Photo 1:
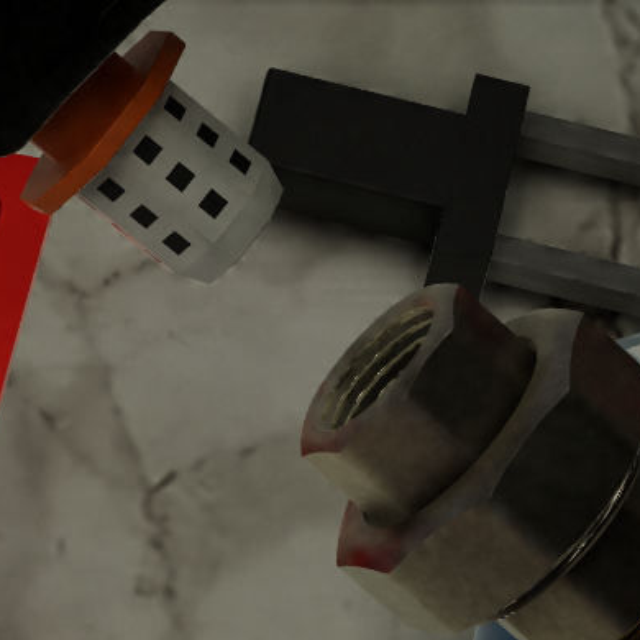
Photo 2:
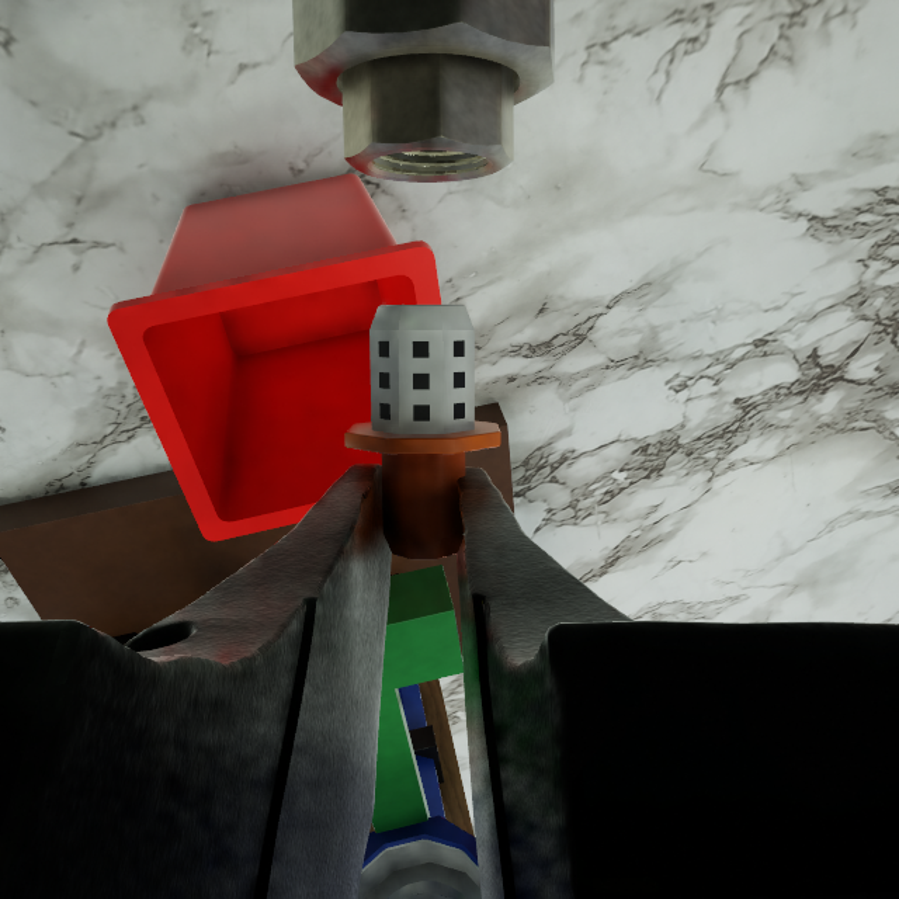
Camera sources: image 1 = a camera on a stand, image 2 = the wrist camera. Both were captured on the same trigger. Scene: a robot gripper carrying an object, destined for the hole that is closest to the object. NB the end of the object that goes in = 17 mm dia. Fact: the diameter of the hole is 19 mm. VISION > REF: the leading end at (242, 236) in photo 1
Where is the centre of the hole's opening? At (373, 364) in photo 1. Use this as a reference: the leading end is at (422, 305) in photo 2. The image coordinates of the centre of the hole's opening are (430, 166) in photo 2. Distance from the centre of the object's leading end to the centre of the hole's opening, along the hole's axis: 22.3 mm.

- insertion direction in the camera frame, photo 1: [0.74, 0.63, 0.25]
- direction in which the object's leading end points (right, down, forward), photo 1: [0.76, 0.61, 0.21]
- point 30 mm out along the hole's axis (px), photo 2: (433, 351)
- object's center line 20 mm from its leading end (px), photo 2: (423, 424)
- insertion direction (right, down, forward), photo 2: [-0.02, -0.99, -0.10]
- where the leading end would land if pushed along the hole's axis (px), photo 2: (419, 166)
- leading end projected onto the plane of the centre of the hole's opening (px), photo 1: (377, 355)
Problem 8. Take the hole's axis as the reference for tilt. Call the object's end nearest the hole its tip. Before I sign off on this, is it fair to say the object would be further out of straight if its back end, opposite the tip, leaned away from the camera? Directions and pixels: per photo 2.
Yes
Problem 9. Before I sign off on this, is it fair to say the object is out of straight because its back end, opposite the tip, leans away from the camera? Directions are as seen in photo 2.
Yes
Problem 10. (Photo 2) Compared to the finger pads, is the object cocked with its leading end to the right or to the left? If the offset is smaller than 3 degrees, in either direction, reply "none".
none
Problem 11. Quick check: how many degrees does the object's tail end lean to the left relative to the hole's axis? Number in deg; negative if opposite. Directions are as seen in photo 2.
0.4
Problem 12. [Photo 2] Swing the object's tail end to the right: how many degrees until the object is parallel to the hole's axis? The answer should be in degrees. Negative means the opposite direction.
0.4
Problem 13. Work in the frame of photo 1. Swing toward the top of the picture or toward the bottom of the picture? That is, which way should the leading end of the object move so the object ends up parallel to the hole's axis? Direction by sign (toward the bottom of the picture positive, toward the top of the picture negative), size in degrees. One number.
2.0
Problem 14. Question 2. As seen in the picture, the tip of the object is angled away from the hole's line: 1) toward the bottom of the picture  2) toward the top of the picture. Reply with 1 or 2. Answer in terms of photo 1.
2
